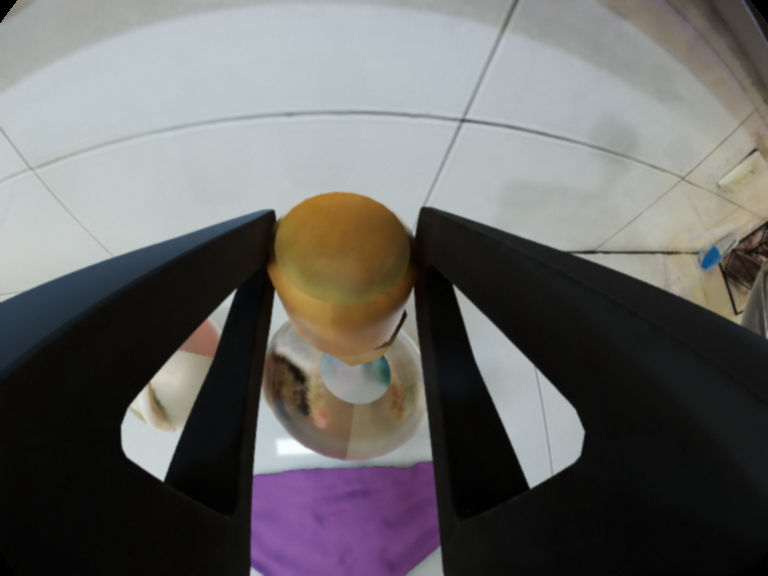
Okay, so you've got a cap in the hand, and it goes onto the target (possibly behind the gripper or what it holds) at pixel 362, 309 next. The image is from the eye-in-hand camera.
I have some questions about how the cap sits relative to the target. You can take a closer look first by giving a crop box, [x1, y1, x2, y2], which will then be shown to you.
[220, 240, 430, 450]
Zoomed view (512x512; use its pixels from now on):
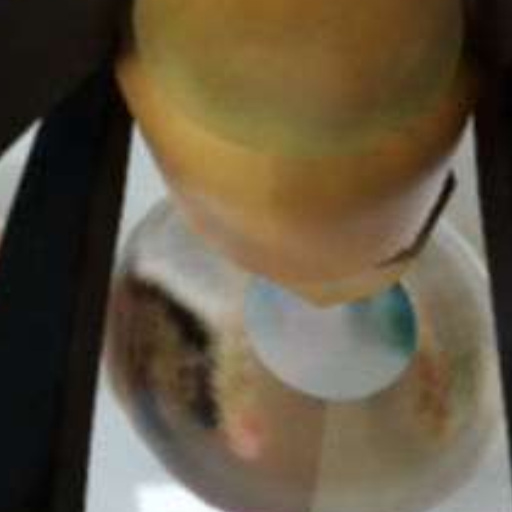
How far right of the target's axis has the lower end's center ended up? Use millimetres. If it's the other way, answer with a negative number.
-5.9
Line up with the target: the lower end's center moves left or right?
Right
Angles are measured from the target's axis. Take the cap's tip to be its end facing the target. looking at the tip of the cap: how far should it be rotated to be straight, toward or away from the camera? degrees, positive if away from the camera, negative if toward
+4°
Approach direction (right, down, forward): [-0.16, 0.37, 0.91]
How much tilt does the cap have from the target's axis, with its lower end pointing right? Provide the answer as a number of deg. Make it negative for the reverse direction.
+1
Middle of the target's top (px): [346, 168]
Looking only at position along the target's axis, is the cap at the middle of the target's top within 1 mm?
No
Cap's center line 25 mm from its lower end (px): [315, 28]
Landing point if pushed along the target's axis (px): [299, 165]
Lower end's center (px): [302, 144]
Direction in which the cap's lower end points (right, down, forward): [-0.15, 0.44, 0.88]
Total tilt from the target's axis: 4°
